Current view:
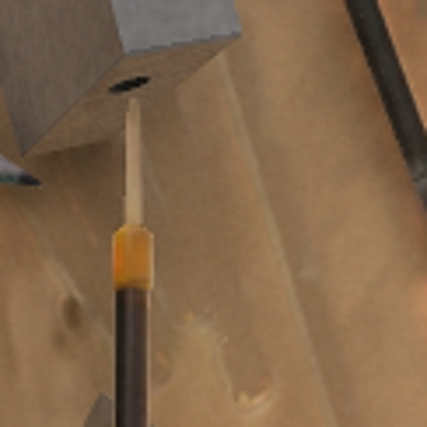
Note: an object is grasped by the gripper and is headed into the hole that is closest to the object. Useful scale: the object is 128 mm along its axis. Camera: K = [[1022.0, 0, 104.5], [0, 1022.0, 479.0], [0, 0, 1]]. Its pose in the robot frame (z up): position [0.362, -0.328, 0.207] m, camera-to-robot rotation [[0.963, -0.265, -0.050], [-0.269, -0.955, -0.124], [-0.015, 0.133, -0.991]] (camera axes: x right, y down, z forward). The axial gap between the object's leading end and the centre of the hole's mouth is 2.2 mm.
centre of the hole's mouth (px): [129, 85]
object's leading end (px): [133, 98]
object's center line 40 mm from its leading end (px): [131, 353]
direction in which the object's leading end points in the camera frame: [0.01, -1.00, -0.05]
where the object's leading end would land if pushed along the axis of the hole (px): [130, 84]
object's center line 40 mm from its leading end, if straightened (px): [199, 344]
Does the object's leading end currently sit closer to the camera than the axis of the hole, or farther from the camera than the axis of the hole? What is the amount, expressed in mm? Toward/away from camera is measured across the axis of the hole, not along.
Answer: Hard to tell from this view: somewhere between 5 mm closer and 5 mm farther. I'd look again from closer, or from another side.
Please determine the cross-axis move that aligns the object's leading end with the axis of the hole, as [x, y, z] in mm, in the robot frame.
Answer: [-0.2, 0.0, -0.4]
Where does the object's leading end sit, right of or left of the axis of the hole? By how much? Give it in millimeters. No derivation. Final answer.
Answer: 0 mm
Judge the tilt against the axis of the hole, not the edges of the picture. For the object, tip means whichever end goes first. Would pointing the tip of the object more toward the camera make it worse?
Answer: No
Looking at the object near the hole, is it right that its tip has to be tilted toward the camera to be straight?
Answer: Yes
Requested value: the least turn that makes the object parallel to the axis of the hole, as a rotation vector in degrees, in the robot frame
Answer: [5, 0, 16]
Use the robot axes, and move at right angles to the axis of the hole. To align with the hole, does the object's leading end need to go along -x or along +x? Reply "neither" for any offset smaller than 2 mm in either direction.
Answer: neither
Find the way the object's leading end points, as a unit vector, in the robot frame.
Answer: [0.27, 0.96, -0.08]
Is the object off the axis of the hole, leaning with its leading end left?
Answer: no
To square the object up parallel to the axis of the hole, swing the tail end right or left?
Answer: right
